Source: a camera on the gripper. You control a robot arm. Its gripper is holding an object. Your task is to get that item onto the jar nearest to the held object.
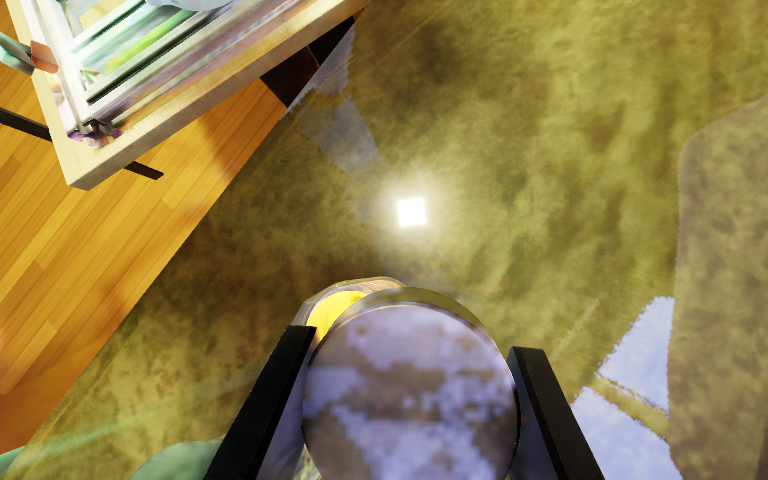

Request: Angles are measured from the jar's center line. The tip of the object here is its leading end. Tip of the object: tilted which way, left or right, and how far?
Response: 3.6° to the left
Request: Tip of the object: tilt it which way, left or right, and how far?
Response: 3.6° to the right
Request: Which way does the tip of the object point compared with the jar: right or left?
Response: Left
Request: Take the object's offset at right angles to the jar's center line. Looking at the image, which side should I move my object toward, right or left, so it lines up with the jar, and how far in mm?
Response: Left, 25.1 mm
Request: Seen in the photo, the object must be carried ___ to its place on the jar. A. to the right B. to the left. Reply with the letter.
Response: B
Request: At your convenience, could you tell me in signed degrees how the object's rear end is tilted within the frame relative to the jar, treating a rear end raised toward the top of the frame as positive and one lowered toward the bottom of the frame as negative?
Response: -8.8°
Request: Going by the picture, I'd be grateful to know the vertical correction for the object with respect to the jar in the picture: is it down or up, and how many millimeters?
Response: Up, 3.6 mm
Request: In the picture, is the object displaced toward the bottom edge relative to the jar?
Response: Yes
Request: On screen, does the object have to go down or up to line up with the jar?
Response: Up
